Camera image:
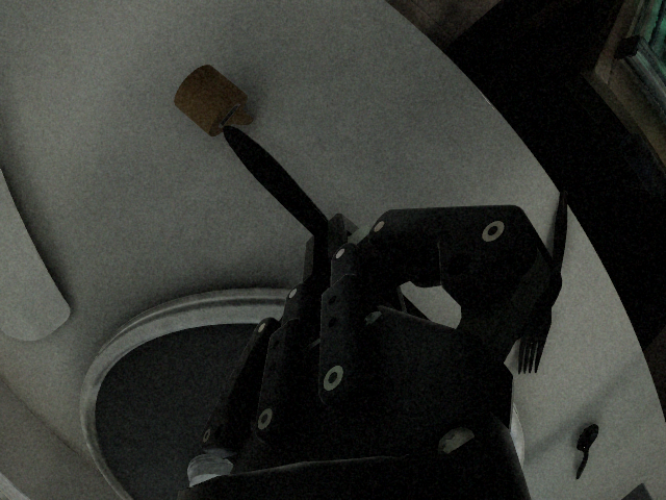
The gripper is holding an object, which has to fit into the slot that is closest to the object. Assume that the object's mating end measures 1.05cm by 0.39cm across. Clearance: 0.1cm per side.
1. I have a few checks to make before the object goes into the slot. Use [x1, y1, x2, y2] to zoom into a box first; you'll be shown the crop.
[170, 70, 290, 190]
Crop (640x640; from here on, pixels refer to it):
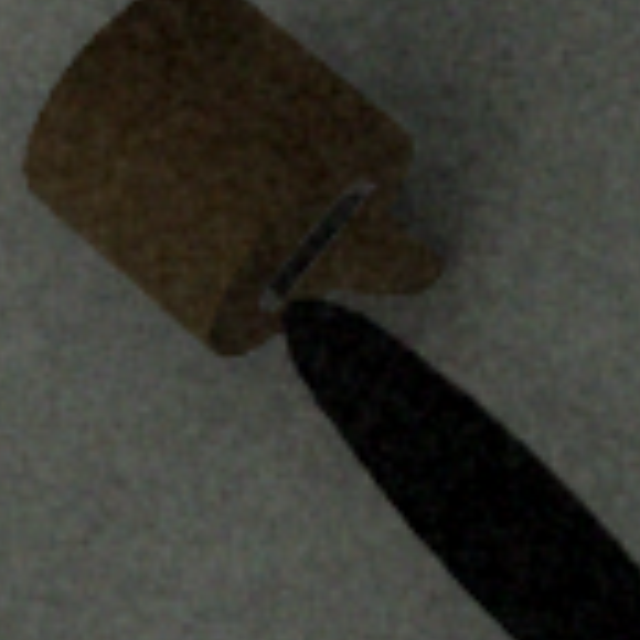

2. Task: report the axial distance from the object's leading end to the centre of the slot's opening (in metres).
0.0035 m

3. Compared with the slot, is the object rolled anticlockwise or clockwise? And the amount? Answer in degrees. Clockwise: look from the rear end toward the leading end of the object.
clockwise, 1°

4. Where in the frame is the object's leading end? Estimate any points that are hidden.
(290, 304)

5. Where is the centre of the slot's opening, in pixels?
(313, 245)

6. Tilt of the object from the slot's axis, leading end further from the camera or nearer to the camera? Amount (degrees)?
nearer, 1°

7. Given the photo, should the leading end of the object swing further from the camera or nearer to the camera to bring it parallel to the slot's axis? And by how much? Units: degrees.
further, 1°

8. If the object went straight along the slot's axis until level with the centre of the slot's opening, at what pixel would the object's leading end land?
(263, 281)

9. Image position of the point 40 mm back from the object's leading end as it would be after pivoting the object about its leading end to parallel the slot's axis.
(613, 587)

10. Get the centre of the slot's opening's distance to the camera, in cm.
17.5 cm

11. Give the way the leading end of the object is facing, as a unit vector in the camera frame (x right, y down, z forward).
[-0.69, -0.70, -0.19]

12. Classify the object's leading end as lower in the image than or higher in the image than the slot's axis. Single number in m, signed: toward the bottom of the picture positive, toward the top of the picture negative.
0.0055

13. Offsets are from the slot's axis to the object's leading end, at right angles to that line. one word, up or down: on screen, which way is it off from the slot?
down

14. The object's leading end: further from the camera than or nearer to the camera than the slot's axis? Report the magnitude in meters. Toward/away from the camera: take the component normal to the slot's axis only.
nearer, 0.0043 m

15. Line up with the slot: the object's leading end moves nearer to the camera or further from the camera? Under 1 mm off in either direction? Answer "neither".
further

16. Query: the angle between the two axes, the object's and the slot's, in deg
4°
